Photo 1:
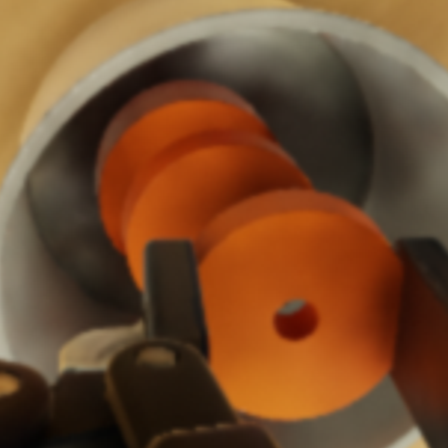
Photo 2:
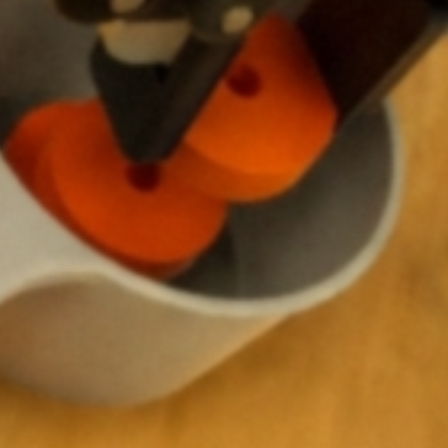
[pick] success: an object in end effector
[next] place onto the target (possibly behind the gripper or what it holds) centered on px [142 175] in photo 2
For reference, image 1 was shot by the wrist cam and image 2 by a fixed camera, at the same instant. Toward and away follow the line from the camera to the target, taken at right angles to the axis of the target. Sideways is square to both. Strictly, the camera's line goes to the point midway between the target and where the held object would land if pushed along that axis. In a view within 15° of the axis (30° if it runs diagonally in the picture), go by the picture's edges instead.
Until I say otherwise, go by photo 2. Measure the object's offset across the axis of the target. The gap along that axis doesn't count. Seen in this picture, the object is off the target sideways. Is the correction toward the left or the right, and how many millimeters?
Toward the left, 4 mm
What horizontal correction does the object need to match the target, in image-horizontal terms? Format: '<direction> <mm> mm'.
left 4 mm
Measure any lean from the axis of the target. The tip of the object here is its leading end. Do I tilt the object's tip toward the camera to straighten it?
Yes.
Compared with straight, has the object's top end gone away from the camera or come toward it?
Toward
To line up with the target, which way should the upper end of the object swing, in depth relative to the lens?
Away from the lens
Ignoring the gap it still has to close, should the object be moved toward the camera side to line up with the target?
Yes
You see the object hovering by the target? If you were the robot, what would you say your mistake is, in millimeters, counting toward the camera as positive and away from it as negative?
-4 mm
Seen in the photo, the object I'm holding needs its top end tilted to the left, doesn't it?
No
